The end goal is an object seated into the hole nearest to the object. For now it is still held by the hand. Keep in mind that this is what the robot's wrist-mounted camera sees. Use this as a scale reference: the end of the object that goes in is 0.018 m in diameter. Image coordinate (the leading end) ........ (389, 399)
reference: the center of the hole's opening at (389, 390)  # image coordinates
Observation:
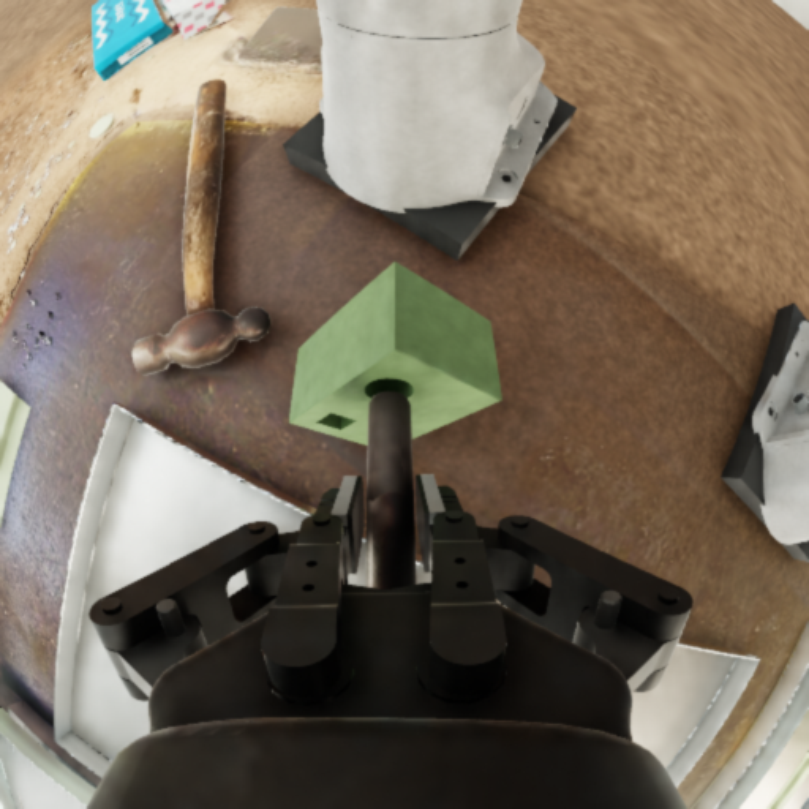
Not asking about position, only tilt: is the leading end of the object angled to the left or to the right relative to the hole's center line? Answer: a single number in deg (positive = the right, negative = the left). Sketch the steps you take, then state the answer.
Leading end at (389, 399)
50 mm back along its center line: (390, 516)
If it were straight, that would be at (389, 516)
The difference has a component of 0.8 px to the right
At about 2.62 px/mm, that's 0.8 / 2.62 = 0.3 mm
Its back end leans asin(0.3 / 50) = 0° that way
Answer: 0
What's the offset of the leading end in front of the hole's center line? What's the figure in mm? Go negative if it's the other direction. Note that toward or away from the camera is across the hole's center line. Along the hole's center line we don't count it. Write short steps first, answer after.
Leading end at (389, 399), hole at (389, 390)
Gap along the axis ≈ 2.5 mm
Pushed straight in, it lands at (389, 394)
Its miss has a component of 3.8 px away from the viewer
Scale that way ≈ 1.1 px/mm
Offset = 3.8 / 1.1 = 3.5 mm
Answer: -3.5
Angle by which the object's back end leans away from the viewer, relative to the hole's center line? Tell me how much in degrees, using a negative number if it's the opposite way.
-1
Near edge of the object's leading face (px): (389, 390)
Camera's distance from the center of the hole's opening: 17.2 cm
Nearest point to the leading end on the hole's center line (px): (389, 395)
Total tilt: 1 degree
